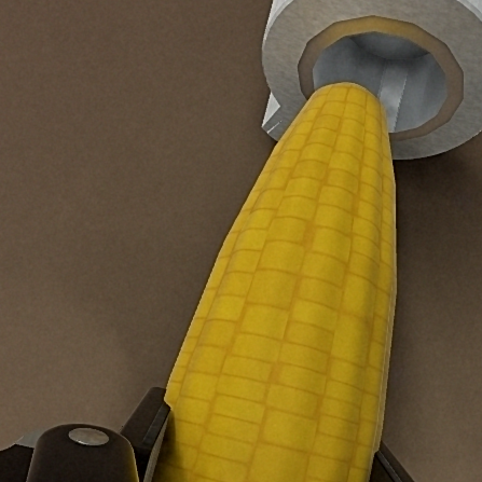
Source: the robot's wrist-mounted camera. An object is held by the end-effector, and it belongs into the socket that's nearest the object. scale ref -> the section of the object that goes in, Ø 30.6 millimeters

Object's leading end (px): (350, 99)
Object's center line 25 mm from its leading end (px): (326, 195)
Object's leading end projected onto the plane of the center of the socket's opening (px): (353, 85)

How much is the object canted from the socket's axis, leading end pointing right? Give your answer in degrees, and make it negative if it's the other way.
0
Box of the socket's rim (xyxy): [312, 31, 446, 132]

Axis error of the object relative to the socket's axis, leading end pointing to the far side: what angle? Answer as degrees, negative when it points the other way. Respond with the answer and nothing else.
2
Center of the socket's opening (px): (378, 88)
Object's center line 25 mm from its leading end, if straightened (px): (326, 196)
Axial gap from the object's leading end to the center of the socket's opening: 3.6 mm

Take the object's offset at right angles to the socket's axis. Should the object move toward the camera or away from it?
toward

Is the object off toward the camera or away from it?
away
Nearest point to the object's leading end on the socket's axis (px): (374, 102)
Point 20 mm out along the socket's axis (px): (359, 166)
